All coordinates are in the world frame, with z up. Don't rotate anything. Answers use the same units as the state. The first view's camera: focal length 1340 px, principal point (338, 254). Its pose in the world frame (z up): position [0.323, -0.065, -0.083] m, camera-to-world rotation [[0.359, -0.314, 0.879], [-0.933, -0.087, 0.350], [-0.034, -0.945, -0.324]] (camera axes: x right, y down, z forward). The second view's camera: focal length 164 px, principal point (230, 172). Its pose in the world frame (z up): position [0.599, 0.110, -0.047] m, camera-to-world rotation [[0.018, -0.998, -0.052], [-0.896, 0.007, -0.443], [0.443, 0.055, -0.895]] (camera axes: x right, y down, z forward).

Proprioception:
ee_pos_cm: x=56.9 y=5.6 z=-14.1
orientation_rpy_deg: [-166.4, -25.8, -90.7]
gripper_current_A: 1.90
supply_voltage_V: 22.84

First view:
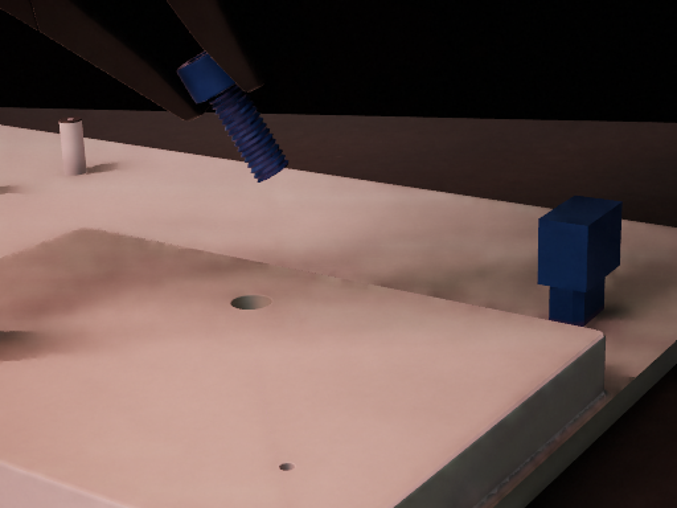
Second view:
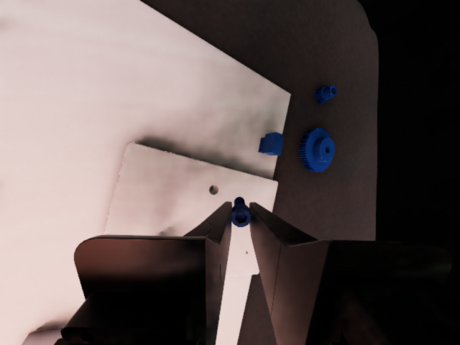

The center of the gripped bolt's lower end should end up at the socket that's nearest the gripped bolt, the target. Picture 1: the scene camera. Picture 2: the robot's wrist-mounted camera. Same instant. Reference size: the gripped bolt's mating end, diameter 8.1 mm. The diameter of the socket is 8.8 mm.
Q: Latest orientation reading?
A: [-166.4, -25.8, -90.7]
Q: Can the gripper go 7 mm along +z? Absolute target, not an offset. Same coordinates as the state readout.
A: x=56.9 y=5.6 z=-13.4
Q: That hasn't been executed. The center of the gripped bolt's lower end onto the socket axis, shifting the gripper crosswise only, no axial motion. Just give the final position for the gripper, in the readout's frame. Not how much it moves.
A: x=57.4 y=6.5 z=-14.1
